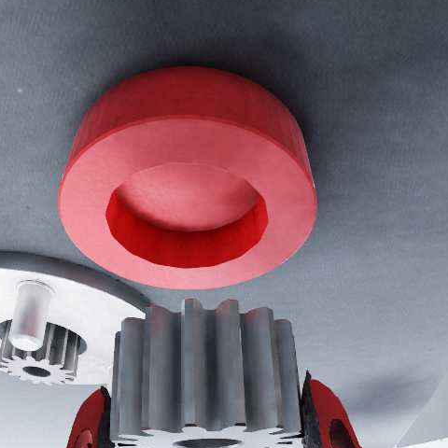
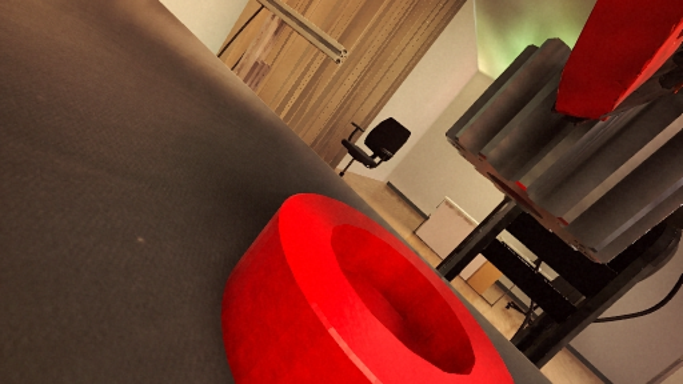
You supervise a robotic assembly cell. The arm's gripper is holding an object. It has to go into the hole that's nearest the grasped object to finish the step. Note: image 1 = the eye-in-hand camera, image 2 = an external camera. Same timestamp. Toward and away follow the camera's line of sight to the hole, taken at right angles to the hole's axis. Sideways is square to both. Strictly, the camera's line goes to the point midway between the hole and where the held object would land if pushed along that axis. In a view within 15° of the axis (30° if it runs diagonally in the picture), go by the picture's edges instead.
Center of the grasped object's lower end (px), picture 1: (204, 338)
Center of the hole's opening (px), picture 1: (186, 222)
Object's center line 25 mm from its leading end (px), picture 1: (207, 442)
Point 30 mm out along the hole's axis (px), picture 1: (184, 319)
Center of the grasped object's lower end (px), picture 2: (513, 194)
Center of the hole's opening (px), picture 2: (401, 286)
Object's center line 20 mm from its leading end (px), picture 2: (585, 128)
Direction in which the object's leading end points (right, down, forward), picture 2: [-0.64, 0.72, 0.26]
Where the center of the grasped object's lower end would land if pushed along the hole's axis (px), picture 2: (415, 292)
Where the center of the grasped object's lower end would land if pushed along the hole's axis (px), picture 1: (204, 227)
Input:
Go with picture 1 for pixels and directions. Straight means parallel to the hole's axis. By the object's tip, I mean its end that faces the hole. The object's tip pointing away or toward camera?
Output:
toward
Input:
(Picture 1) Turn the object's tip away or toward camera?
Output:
away
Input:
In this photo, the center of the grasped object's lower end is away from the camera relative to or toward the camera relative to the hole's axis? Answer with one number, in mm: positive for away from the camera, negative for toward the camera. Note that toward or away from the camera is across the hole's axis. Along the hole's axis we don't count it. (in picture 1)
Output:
2
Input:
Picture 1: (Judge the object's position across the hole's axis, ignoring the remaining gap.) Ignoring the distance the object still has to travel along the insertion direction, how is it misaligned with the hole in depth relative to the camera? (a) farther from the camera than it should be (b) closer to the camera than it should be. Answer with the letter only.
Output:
a
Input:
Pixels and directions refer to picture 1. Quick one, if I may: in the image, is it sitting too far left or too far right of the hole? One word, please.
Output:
right
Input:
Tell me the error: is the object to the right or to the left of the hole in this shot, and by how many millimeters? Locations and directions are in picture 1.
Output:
To the right, 5 millimeters
